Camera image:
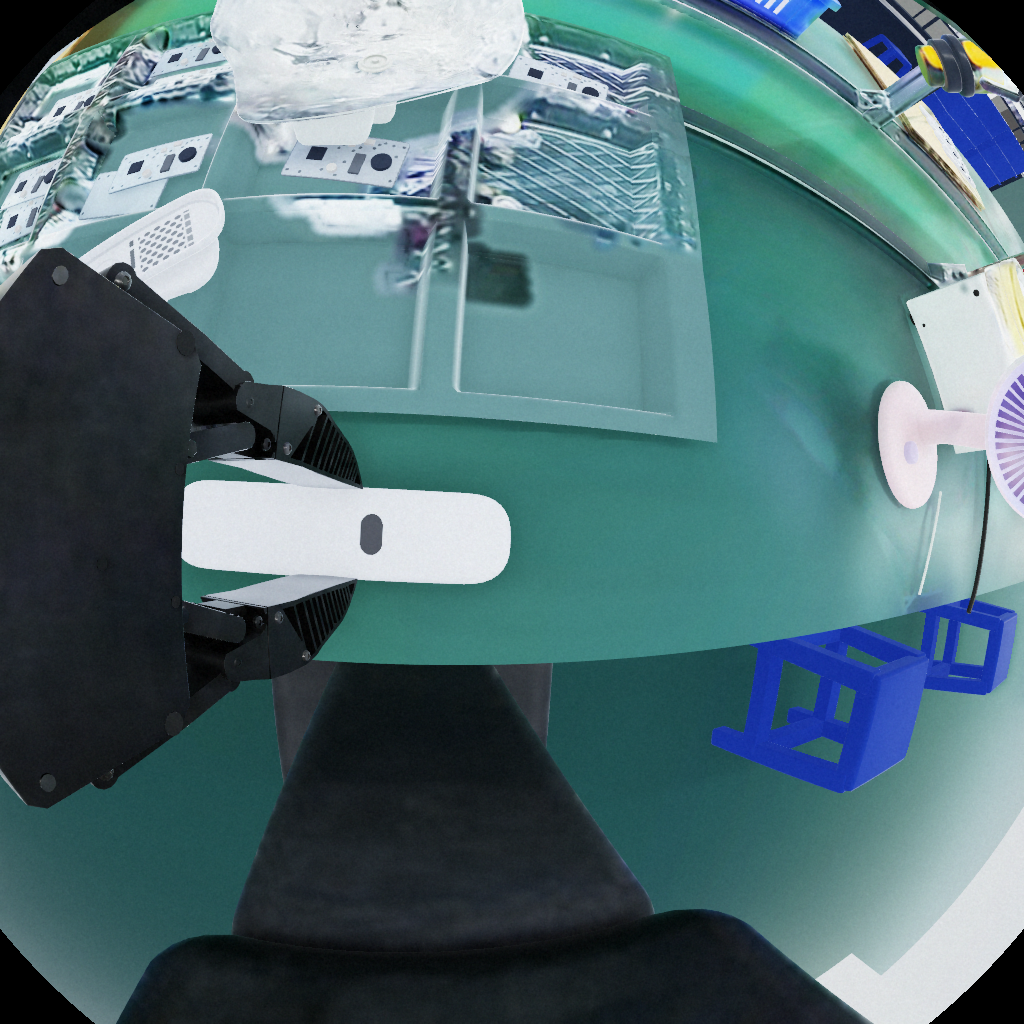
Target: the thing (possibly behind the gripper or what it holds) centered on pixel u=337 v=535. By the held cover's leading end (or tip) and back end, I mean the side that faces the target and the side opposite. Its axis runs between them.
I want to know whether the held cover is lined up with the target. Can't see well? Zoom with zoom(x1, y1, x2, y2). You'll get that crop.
zoom(100, 170, 660, 730)
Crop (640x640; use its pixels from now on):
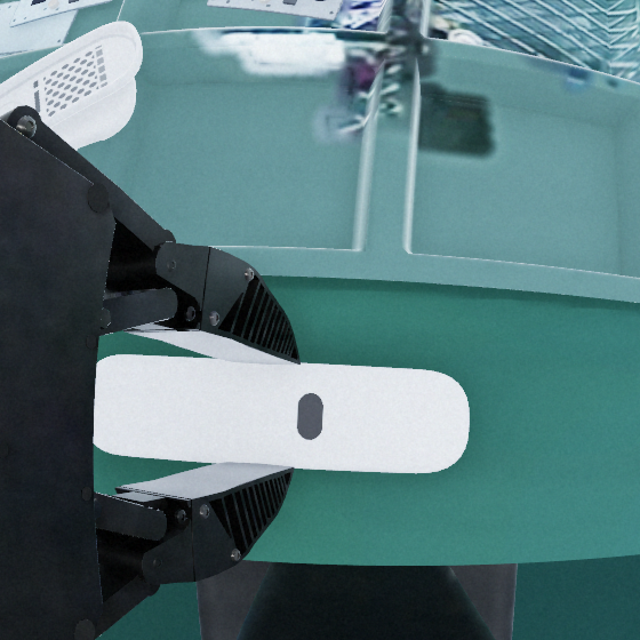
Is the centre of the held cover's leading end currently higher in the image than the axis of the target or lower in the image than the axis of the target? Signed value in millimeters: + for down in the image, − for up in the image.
-1.5
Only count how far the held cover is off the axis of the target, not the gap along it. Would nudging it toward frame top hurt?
Yes
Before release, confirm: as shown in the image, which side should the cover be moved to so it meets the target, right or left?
Right
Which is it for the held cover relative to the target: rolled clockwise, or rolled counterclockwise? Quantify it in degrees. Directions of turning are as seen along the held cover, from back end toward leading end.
0 deg
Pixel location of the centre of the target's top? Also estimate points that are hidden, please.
x=271, y=417
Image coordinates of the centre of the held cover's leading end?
x=264, y=413
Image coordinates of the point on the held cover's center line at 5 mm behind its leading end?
x=261, y=413
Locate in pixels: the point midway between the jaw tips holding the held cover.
x=266, y=414
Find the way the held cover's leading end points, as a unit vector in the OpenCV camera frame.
[-0.21, 0.03, 0.98]
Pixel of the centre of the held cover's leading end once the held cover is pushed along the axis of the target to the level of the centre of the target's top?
x=265, y=413
